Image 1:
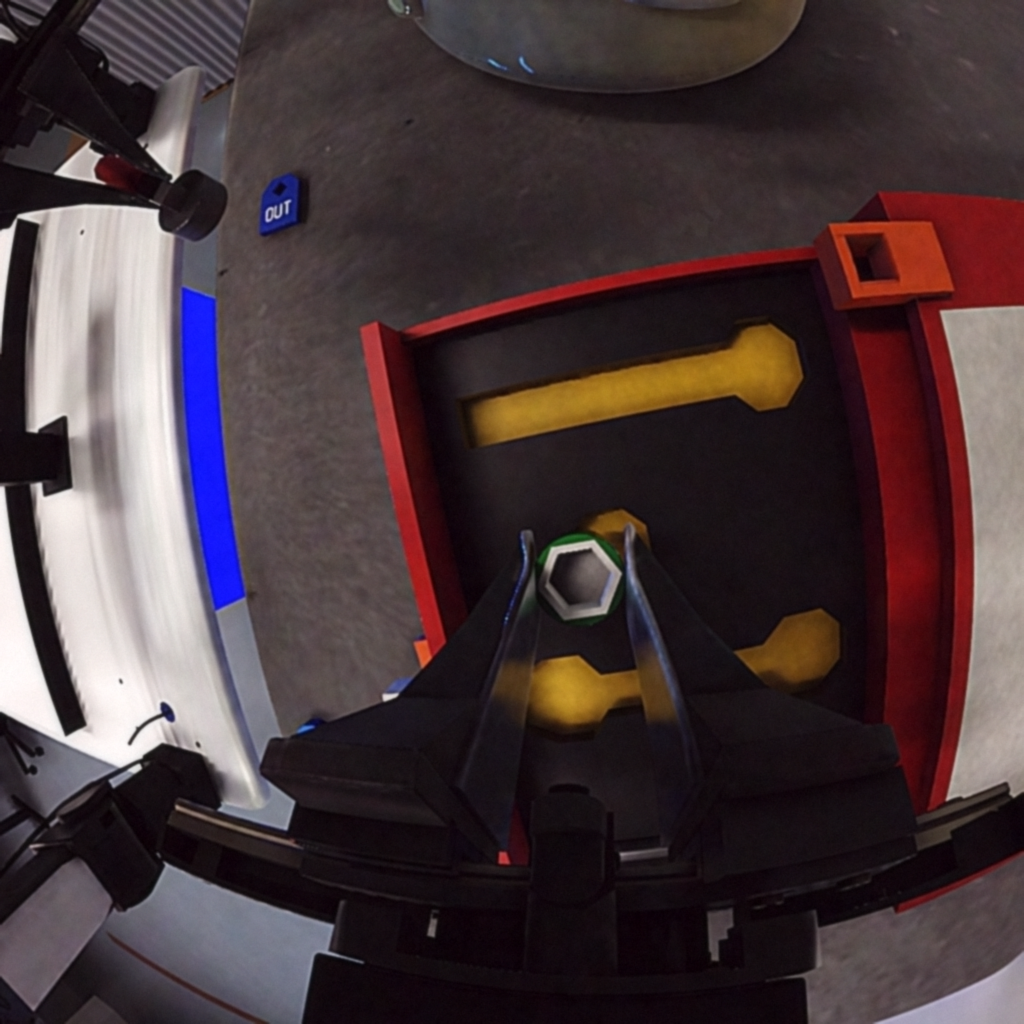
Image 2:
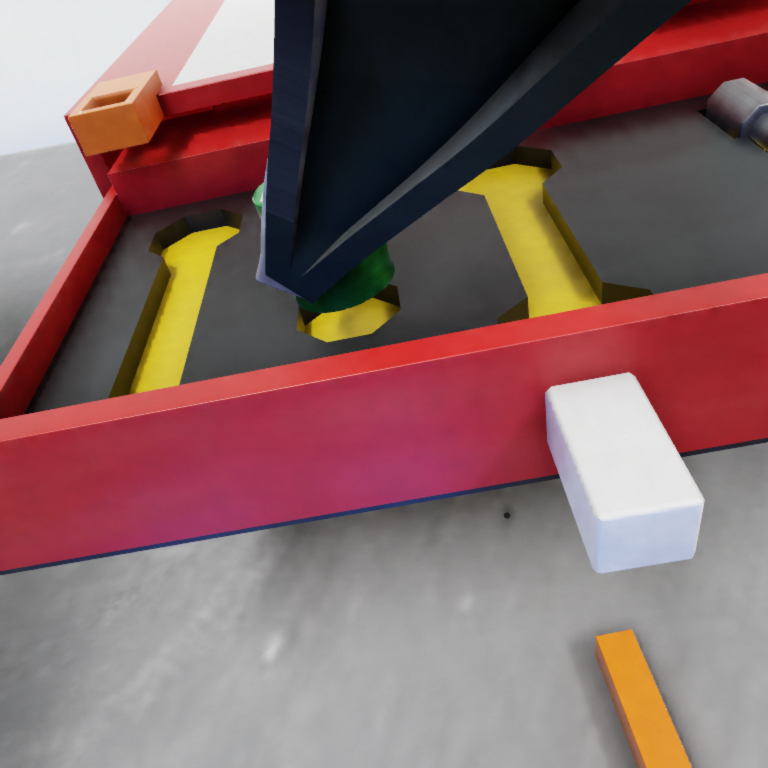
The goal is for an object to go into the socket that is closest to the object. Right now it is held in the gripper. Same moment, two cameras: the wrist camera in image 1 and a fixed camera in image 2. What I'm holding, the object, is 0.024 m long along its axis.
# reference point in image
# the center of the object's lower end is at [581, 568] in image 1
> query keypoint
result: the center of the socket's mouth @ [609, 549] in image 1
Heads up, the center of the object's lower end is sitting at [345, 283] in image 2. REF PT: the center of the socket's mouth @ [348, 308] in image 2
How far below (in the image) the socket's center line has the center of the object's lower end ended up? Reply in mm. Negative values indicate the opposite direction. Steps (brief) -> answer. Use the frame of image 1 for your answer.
Leading end at [581, 568], socket at [609, 549]
Gap along the axis ≈ 11.3 mm
Pushed straight in, it lands at [583, 560]
Its miss has a component of 11.4 px toward the bottom of the picture
Scale that way ≈ 3.27 px/mm
Offset = 11.4 / 3.27 = 3.5 mm
So: 3.5

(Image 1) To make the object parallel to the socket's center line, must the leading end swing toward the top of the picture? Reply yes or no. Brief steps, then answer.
Leading end at [581, 568]
20 mm back along its center line: [579, 578]
If it were straight, that would be at [577, 587]
The difference has a component of 9.0 px toward the top of the picture
At about 4.02 px/mm, that's 9.0 / 4.02 = 2.2 mm
Its back end leans asin(2.2 / 20) = 6° that way, so its leading end points toward the bottom of the picture
So: yes
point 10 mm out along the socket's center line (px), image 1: [609, 556]
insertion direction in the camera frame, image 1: [0.19, -0.12, 0.97]
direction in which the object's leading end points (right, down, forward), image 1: [0.16, -0.01, 0.99]
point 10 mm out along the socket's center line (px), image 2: [338, 271]
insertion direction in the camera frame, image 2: [0.19, 0.75, 0.63]
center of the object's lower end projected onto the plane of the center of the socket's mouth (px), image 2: [356, 326]
